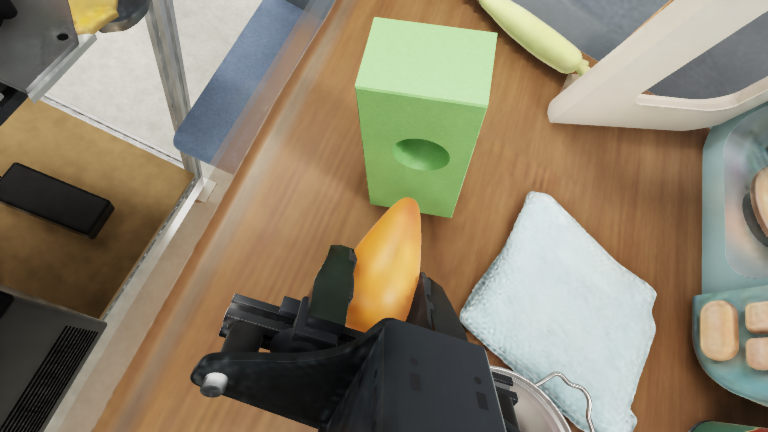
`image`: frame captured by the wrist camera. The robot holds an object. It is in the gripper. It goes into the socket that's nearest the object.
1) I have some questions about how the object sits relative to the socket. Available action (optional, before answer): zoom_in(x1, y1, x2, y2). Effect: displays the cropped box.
zoom_in(250, 80, 520, 350)
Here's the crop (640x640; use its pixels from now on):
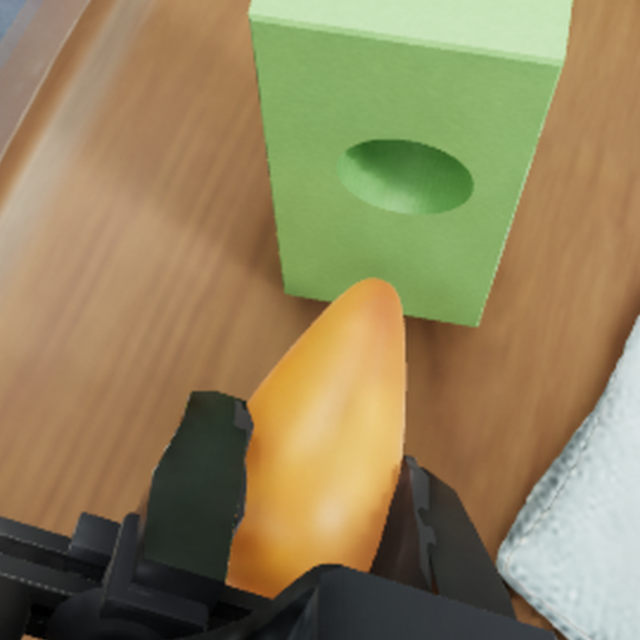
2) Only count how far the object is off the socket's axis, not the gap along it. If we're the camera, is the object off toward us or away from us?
away from us
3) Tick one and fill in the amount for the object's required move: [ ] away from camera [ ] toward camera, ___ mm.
Toward camera, 4.1 mm
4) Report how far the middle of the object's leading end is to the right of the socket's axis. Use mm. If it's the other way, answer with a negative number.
-0.4
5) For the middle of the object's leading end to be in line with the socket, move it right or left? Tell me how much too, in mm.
0.4 mm right
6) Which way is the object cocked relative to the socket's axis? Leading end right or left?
Right
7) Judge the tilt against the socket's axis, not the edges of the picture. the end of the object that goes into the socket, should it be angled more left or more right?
left
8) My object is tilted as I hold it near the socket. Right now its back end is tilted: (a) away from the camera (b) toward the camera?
a
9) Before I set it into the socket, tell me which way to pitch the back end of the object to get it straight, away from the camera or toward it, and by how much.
Toward the camera by 11°
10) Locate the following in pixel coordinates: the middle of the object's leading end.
(382, 280)
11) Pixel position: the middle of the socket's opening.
(404, 178)
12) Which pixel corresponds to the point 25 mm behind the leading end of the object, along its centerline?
(332, 411)
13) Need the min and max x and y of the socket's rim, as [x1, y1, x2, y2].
[336, 139, 473, 214]
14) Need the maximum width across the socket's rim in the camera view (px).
139
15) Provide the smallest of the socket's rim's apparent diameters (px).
72
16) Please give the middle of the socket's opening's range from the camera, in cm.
18.3 cm
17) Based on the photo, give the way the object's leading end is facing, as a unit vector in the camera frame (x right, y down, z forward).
[0.36, -0.92, 0.18]
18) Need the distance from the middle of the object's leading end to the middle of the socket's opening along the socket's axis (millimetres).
18.7
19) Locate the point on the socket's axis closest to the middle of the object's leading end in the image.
(386, 270)
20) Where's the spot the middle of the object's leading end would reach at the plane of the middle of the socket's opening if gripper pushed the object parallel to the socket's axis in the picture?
(400, 190)
